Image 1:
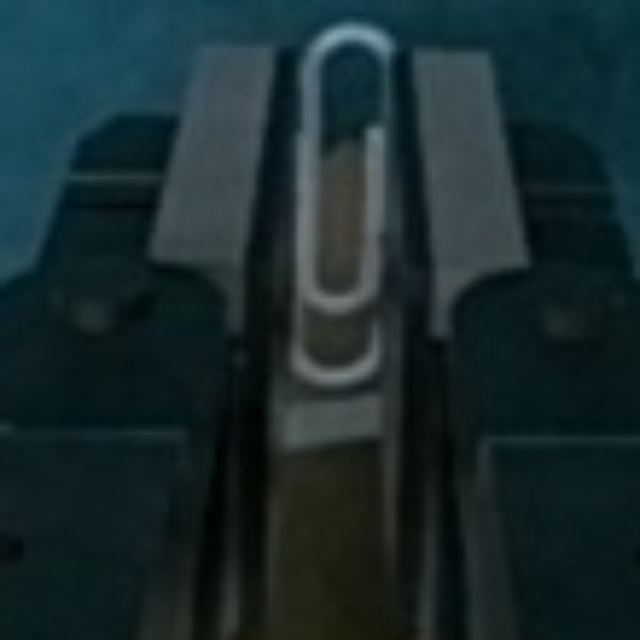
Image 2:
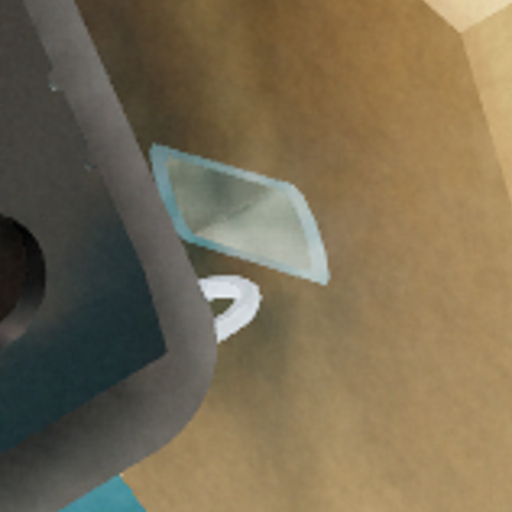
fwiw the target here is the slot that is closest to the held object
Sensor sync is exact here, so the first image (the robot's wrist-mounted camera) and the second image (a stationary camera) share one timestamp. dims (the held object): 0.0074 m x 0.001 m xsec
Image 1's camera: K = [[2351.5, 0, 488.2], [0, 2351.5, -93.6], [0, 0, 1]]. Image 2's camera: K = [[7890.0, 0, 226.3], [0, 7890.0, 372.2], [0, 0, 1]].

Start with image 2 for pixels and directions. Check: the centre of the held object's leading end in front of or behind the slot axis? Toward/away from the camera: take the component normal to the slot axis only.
behind
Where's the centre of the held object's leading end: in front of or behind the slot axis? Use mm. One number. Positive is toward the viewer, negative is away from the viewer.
-0.9
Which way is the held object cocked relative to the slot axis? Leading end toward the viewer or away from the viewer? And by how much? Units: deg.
toward, 10 deg
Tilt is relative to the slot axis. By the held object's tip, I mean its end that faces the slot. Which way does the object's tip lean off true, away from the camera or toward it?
Toward
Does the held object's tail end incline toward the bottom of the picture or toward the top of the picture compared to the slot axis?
up
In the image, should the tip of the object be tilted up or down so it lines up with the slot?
up
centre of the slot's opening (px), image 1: (345,418)
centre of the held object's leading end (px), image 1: (335,384)
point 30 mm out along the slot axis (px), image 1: (271,37)
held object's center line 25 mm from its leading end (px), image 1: (345,66)
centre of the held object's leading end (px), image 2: (252,285)
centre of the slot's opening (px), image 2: (238,213)
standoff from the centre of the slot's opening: 0.8 mm
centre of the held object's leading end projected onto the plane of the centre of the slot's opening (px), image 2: (265,277)
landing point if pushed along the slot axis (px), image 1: (337,393)
